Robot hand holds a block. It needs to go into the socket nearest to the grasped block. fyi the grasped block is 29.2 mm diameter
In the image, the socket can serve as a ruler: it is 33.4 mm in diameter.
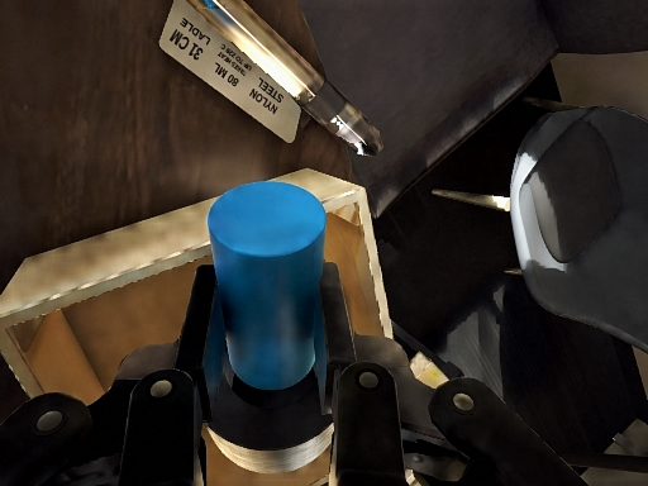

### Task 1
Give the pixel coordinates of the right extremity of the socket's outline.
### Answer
[319, 353]

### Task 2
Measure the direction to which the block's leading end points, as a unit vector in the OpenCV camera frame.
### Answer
[-0.06, 0.74, 0.67]

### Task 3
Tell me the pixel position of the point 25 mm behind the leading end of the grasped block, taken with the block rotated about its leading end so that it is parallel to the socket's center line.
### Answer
[270, 317]

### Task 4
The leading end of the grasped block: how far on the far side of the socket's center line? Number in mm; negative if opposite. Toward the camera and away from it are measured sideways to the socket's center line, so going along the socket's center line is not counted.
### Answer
0

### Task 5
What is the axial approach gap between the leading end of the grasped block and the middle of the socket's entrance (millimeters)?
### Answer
6

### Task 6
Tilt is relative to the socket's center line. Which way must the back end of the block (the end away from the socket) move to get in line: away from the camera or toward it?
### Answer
Toward it

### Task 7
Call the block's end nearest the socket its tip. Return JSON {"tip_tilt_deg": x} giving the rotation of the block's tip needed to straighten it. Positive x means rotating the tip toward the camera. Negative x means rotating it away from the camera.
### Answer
{"tip_tilt_deg": -10.8}

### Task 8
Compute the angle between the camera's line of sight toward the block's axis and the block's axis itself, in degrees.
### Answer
33.5

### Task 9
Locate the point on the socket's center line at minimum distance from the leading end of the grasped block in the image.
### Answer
[272, 351]

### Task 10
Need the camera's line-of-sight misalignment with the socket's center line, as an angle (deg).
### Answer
21.8

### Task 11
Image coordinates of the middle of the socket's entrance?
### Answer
[272, 359]

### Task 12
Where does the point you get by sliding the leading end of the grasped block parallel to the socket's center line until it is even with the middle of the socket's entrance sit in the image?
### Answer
[273, 358]

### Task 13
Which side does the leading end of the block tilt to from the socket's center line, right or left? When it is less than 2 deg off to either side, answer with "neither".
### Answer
neither

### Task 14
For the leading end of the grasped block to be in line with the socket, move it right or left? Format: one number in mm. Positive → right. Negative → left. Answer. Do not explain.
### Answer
0

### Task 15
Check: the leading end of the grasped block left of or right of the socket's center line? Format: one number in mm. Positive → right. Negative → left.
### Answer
0

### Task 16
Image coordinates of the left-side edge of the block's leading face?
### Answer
[229, 355]

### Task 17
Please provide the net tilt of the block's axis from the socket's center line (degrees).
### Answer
10.8
